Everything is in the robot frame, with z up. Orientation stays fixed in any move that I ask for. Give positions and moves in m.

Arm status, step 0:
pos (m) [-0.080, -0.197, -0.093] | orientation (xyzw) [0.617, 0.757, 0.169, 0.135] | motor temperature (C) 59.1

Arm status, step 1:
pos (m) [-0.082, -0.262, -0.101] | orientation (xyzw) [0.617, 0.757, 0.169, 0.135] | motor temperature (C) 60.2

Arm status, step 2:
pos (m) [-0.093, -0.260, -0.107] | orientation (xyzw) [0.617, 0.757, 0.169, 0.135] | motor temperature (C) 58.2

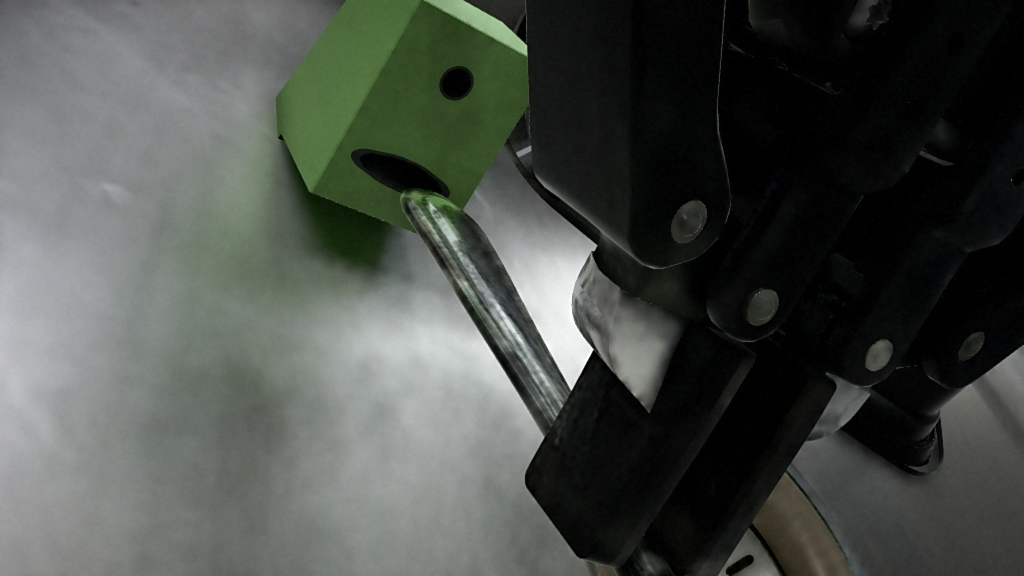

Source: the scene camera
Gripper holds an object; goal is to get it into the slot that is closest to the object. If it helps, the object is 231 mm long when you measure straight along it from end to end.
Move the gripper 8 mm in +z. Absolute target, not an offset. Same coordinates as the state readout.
[-0.093, -0.260, -0.099]
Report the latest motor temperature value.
58.2 C
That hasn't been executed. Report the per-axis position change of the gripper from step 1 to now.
[-0.011, 0.002, -0.006]
